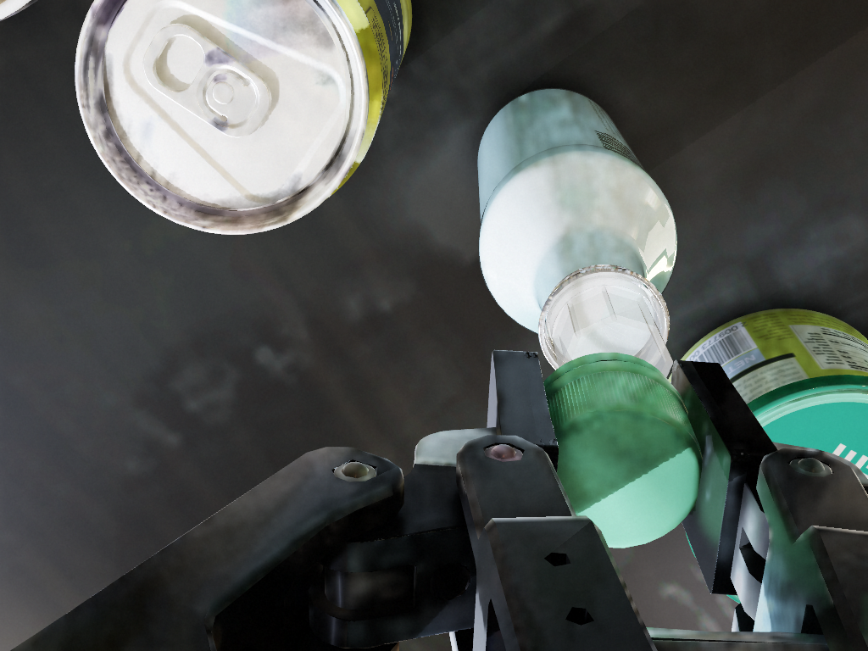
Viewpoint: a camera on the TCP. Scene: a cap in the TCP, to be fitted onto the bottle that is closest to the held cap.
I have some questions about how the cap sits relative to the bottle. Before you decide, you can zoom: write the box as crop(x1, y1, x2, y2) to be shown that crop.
crop(450, 290, 720, 560)
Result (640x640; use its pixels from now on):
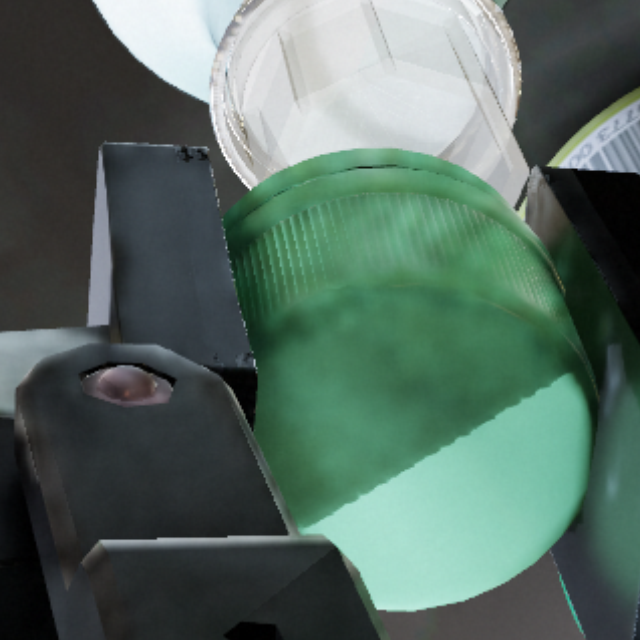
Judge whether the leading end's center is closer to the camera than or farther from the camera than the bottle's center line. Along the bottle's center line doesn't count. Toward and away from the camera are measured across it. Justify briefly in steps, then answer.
Leading end at (364, 307), bottle at (394, 181)
Gap along the axis ≈ 22.1 mm
Pushed straight on, it lands at (328, 171)
Its miss has a component of 26.9 px closer to the camera
Scale that way ≈ 11.51 px/mm
Offset = 26.9 / 11.51 = 2.3 mm
So: Closer
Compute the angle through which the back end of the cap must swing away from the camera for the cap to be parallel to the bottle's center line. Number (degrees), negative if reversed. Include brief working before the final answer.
Leading end at (364, 307)
10 mm back along its center line: (385, 380)
If it were straight, that would be at (384, 380)
The difference has a component of 0.4 px farther from the camera
At about 13.21 px/mm, that's 0.4 / 13.21 = 0.0 mm
Its back end leans asin(0.0 / 10) = 0° that way
So: 0
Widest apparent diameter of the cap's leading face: 361 px
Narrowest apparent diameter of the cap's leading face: 311 px
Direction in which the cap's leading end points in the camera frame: [0.02, -0.40, 0.92]
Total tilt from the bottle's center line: 0 degrees
